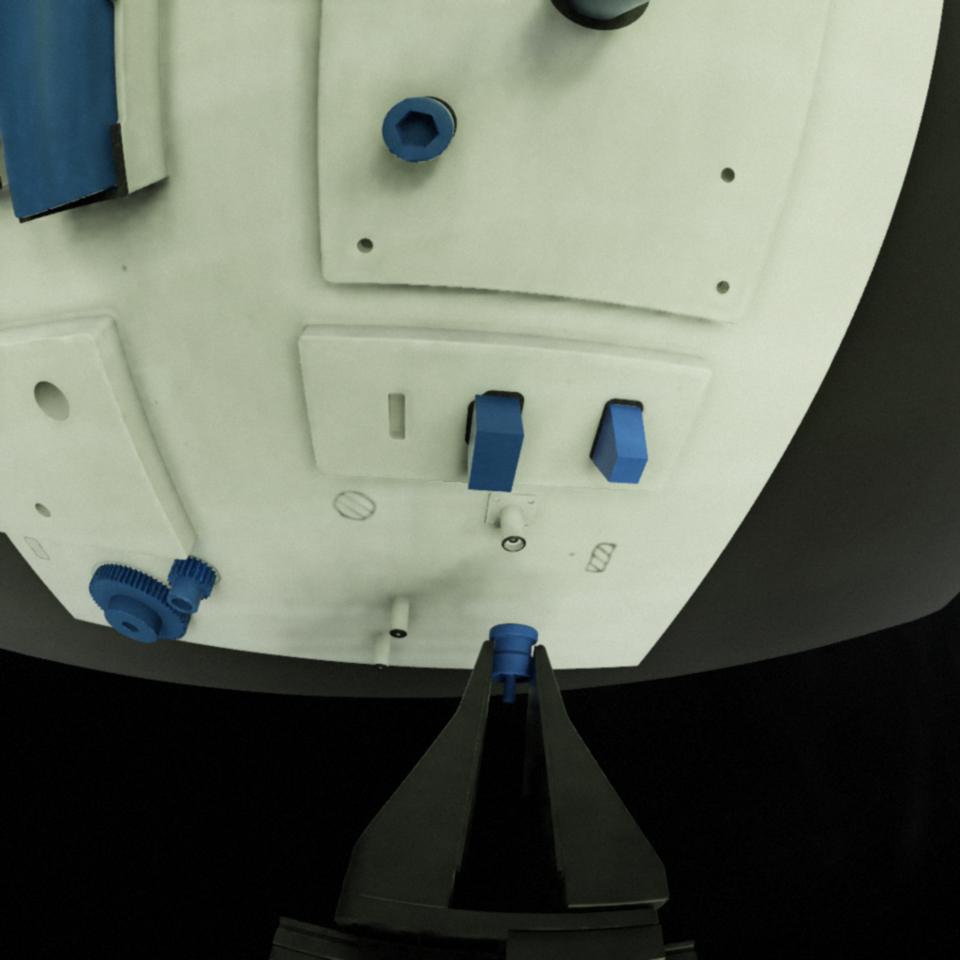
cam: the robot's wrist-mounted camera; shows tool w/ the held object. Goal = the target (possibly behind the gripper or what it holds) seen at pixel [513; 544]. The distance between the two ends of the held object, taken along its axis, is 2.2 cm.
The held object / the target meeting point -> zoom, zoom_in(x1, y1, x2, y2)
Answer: zoom_in(400, 510, 630, 740)
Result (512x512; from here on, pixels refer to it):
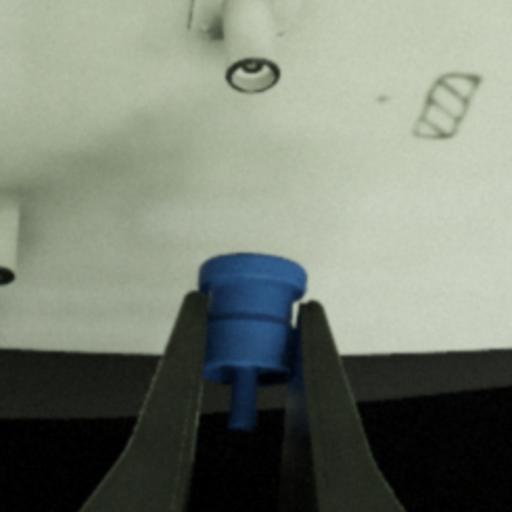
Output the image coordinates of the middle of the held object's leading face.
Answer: (253, 269)
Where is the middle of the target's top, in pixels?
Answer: (253, 77)
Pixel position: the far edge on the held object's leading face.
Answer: (255, 285)
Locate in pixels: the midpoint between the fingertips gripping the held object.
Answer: (255, 327)
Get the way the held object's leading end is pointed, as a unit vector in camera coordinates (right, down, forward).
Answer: [0.09, -0.81, 0.58]
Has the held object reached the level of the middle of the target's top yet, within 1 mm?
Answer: No
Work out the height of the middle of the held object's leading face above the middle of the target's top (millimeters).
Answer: 34 mm
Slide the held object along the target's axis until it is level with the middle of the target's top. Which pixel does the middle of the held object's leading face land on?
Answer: (239, 77)
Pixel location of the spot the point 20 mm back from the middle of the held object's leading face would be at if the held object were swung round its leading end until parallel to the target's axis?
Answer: (262, 405)
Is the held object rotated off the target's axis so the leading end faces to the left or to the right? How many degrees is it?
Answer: Right, 7°
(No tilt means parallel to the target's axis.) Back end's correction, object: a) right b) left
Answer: a
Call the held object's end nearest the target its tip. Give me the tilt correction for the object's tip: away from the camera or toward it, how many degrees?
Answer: Away from the camera, 10°
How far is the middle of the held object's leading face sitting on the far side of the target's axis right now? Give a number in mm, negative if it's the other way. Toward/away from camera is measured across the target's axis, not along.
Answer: 0
